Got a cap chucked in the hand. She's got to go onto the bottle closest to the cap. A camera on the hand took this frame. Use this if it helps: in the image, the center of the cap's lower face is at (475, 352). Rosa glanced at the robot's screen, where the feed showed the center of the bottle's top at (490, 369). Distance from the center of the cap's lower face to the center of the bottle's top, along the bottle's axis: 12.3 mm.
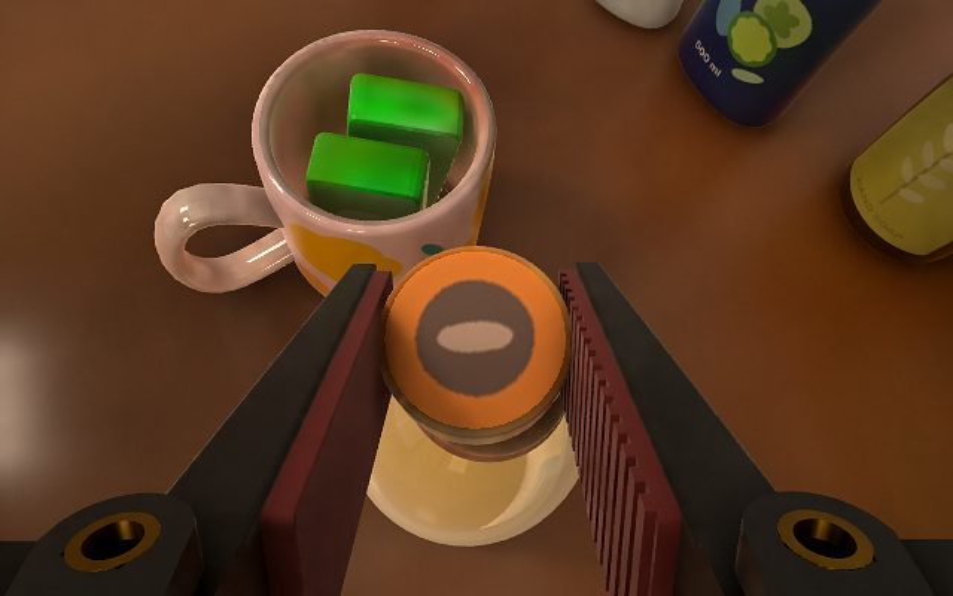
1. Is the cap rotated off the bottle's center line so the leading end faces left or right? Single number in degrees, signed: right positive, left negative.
6
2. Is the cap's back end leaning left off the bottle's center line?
yes
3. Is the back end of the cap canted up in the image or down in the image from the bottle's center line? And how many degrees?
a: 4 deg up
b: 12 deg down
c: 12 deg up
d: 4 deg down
d
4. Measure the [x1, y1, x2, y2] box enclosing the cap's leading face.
[386, 268, 565, 444]
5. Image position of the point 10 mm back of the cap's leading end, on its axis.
(475, 341)
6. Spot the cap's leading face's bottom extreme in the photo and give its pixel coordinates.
(475, 445)
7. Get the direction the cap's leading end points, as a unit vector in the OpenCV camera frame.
[0.01, 0.27, 0.96]
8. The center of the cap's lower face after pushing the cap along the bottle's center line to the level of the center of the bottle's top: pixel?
(470, 368)
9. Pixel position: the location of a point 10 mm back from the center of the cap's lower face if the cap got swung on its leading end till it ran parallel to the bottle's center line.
(481, 337)
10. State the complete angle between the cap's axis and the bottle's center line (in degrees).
7 deg
